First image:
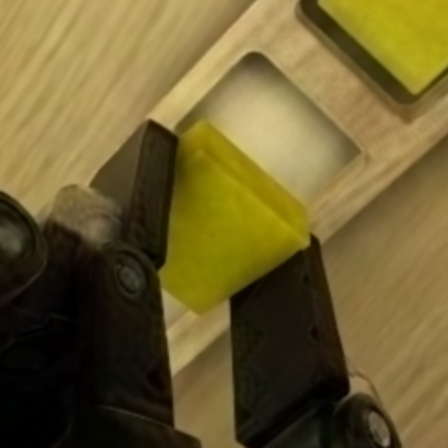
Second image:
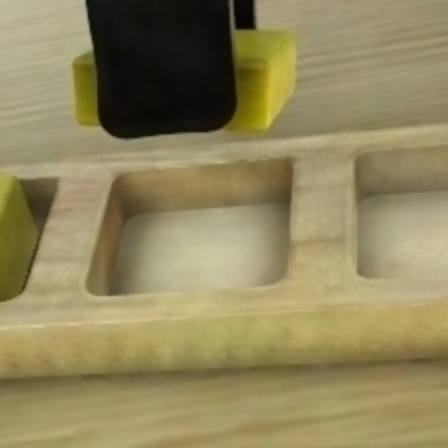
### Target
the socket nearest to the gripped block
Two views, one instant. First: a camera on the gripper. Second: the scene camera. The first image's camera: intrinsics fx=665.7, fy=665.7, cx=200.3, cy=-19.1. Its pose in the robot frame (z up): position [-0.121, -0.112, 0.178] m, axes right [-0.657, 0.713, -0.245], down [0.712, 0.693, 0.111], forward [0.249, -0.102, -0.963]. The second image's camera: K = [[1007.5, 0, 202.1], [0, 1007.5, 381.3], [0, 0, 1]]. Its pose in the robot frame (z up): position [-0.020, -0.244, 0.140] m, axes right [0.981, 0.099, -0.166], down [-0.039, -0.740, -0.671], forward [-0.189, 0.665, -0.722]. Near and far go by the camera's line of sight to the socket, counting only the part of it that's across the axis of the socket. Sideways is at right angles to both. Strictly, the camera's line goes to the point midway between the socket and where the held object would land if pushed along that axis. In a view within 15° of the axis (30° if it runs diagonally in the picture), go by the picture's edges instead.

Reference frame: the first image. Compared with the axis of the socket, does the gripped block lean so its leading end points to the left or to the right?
Left
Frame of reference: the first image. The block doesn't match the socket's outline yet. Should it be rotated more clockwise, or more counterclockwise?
It should be rotated more counterclockwise.
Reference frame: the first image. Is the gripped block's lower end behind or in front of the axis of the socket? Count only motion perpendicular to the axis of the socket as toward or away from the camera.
Behind
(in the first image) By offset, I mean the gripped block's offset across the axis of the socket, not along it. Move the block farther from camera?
No
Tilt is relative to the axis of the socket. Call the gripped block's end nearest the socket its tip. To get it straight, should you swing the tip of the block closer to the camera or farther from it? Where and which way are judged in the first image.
farther
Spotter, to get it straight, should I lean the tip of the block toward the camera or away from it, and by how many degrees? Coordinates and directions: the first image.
Away from the camera, 12°
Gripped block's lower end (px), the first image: [203, 201]
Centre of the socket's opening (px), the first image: [258, 153]
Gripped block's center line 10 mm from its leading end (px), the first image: [200, 237]
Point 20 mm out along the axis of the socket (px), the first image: [244, 185]
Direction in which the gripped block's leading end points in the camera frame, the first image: [0.06, -0.41, 0.91]
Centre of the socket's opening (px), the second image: [193, 223]
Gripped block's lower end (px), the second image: [192, 108]
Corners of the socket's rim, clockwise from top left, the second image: [114, 170], [294, 156], [286, 285], [81, 297]
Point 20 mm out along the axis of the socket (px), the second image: [174, 137]
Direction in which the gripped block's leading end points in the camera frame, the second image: [0.02, 0.88, 0.47]
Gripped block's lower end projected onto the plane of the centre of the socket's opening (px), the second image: [217, 237]
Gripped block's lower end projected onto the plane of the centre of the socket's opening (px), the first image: [230, 153]
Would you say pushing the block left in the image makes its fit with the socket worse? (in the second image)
No
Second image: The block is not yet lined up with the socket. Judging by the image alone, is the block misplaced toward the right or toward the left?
Toward the right
